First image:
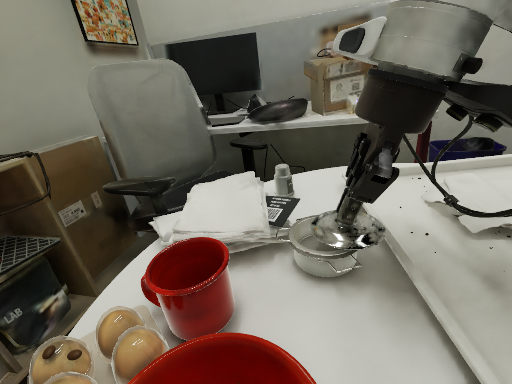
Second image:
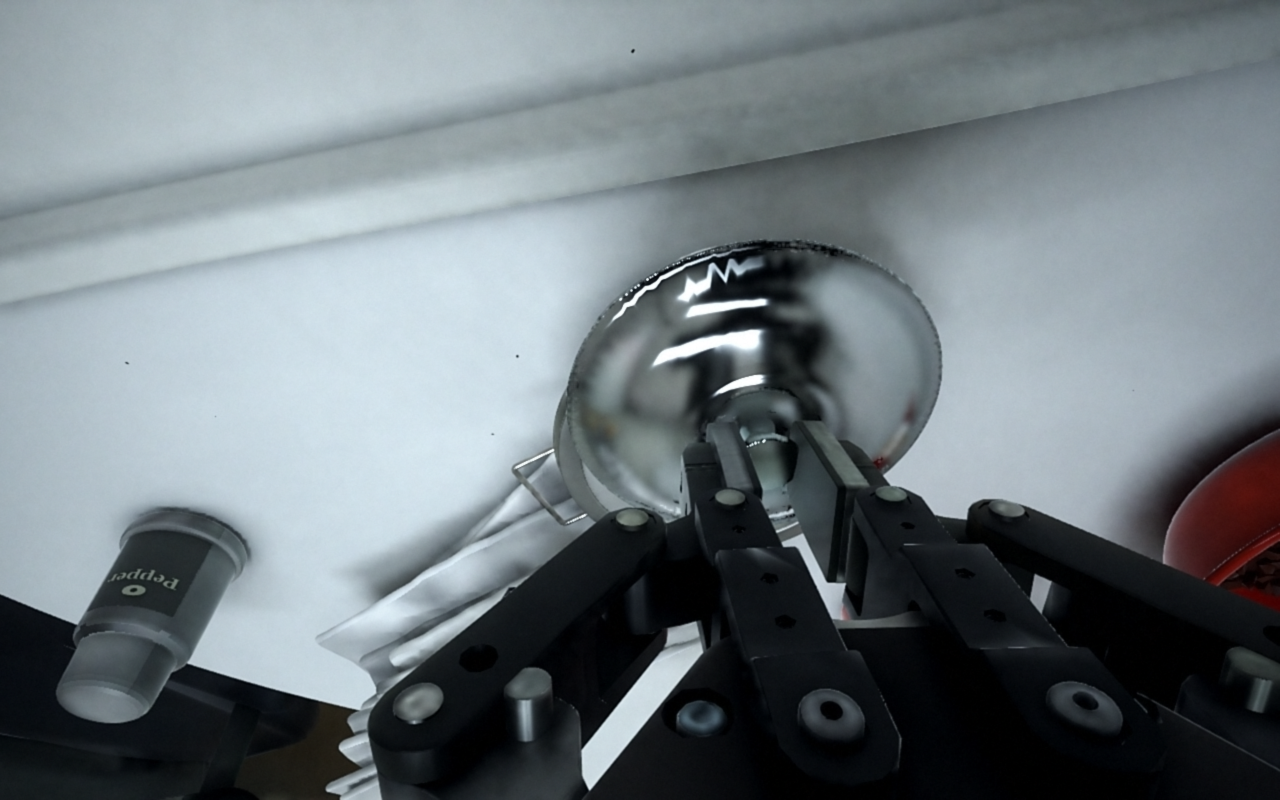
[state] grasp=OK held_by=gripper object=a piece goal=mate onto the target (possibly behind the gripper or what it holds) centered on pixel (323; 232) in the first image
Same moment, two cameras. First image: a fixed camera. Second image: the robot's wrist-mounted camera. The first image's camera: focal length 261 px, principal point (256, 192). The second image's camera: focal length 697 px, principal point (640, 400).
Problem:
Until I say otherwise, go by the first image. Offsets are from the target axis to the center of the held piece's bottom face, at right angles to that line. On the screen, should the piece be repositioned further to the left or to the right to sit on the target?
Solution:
It should be repositioned further to the left.

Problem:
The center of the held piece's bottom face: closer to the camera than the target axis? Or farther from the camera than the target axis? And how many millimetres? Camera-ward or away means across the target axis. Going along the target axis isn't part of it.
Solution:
Closer, 2.7 mm

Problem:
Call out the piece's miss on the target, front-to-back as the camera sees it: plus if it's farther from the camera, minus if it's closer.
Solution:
-2.7 mm

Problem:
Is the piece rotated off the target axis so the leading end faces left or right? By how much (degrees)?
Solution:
Left, 0.7°

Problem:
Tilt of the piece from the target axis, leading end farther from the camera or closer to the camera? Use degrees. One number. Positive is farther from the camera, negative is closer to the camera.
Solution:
-0.4
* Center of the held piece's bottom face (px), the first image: (345, 227)
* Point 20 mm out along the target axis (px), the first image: (323, 219)
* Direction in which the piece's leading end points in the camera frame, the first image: [0.11, 0.90, 0.41]
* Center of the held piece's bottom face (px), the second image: (752, 407)
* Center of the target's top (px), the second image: (723, 456)
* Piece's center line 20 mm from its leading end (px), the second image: (765, 461)
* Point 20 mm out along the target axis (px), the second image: (733, 507)
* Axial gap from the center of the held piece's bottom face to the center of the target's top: 10.6 mm
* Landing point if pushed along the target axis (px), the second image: (745, 381)
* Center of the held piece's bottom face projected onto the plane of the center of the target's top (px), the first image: (345, 234)

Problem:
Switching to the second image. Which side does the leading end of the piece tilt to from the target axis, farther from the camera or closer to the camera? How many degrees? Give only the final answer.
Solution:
Farther, 0.7°
